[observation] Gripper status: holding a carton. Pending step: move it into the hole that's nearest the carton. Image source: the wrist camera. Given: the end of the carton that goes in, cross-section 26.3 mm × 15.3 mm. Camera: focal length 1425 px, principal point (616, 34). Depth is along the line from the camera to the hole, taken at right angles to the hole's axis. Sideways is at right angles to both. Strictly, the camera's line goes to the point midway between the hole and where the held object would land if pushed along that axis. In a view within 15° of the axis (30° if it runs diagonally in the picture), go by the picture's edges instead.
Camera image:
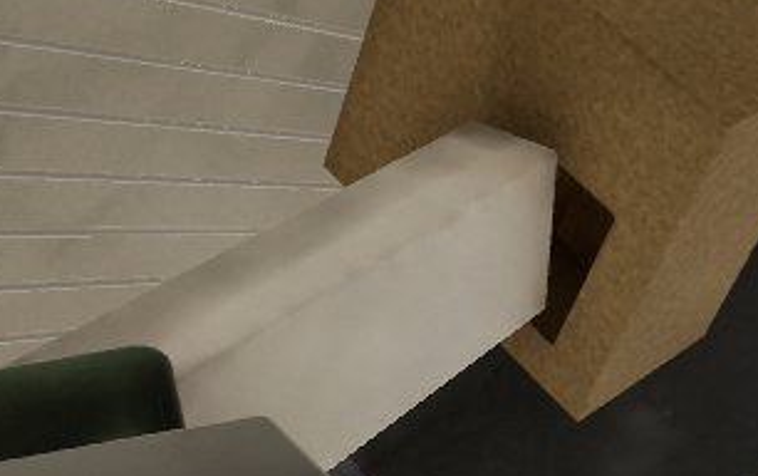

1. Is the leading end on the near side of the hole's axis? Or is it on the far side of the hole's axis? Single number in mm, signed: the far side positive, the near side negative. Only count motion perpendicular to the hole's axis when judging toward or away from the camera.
2

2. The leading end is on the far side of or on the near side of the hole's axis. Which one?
Far side

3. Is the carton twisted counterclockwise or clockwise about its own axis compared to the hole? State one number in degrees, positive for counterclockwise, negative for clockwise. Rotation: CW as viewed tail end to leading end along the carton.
20

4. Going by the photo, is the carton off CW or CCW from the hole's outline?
It's off 20° CCW.

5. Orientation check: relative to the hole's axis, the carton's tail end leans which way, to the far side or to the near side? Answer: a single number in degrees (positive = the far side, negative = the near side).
-5

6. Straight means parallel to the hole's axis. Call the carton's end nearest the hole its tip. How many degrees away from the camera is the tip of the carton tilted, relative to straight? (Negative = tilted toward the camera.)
5°

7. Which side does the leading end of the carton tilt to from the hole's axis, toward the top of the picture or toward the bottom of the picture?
Up

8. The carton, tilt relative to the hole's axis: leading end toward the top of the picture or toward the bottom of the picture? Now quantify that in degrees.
4° up
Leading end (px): (510, 214)
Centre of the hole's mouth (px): (544, 246)
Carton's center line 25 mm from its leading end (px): (400, 283)
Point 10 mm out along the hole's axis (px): (497, 271)
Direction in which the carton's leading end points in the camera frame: [0.52, -0.27, 0.81]
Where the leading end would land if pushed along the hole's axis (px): (517, 210)
